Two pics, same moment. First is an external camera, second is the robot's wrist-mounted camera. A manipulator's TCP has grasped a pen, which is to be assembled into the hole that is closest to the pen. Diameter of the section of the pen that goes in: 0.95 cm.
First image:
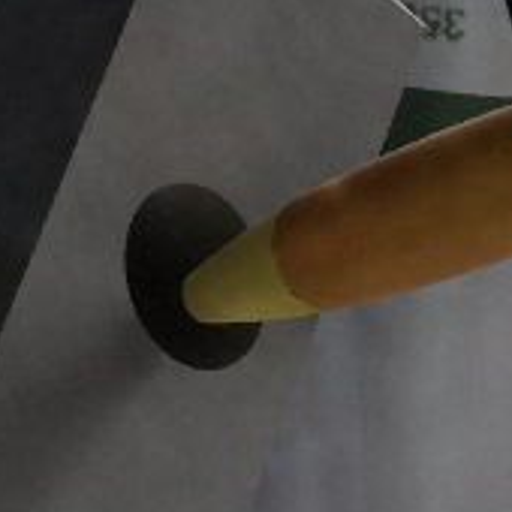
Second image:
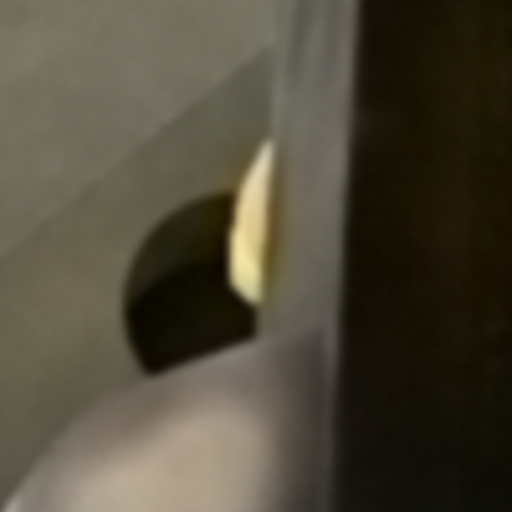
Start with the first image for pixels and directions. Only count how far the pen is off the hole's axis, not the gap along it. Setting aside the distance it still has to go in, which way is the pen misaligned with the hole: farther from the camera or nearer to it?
Nearer
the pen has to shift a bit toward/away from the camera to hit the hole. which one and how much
away, 1 mm
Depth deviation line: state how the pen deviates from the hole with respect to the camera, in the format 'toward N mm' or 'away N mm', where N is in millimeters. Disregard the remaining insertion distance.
toward 1 mm
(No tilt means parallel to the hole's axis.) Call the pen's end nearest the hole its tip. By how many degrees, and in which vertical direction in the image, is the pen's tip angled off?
3° down
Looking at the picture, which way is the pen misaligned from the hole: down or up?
Down
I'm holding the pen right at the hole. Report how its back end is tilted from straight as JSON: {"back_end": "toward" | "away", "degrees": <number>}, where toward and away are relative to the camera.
{"back_end": "toward", "degrees": 6}
